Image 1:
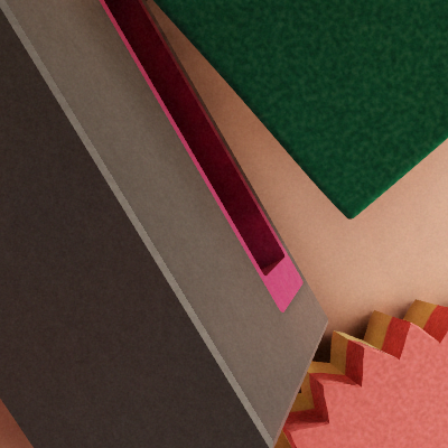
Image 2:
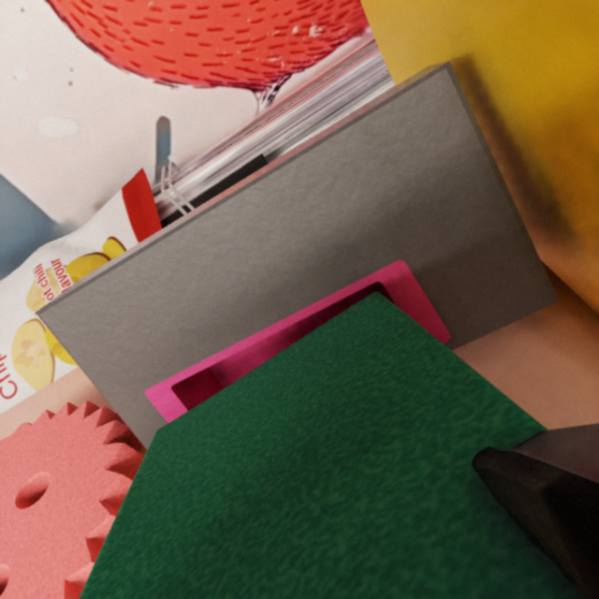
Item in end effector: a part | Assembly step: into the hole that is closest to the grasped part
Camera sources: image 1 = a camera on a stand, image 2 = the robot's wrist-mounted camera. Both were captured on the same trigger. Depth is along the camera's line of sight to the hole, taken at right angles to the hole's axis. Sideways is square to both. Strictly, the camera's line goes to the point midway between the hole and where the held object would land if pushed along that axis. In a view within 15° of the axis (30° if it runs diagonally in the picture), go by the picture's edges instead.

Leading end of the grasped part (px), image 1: (247, 91)
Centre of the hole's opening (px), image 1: (194, 125)
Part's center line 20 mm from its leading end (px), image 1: (317, 26)
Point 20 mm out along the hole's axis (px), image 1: (276, 79)
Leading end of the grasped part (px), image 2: (289, 391)
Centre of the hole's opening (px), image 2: (291, 366)
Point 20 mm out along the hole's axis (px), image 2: (283, 406)
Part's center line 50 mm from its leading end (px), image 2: (302, 503)
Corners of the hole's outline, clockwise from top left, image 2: (169, 387), (382, 276), (421, 344), (212, 443)
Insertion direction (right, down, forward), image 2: [0.07, -0.37, 0.93]
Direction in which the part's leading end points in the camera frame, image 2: [-0.06, -0.19, 0.98]
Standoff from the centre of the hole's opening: 13.3 mm
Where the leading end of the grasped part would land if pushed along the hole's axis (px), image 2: (293, 365)
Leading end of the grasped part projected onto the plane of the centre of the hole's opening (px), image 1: (193, 122)

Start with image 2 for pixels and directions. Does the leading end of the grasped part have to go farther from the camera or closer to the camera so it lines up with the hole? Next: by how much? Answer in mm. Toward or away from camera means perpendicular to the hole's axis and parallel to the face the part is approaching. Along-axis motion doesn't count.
Farther, 0.4 mm

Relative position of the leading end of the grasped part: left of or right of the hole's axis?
Right

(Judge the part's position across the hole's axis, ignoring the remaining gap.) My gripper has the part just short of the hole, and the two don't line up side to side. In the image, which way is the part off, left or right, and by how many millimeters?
Right, 0.7 mm

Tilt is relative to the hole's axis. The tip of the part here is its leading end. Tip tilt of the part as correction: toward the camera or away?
As correction, the tip should be tilted 11.7° toward the camera.

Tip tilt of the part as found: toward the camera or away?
As found, the tip is tilted 11.7° away from the camera.

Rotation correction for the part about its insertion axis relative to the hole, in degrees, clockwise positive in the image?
+2.3

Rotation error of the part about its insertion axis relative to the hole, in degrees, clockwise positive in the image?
-2.3

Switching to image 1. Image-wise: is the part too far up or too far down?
Too far up

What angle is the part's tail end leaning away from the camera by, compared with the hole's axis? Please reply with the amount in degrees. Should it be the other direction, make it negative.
-2.9

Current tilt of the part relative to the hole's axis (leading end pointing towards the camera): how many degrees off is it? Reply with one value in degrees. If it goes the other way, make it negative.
-2.9
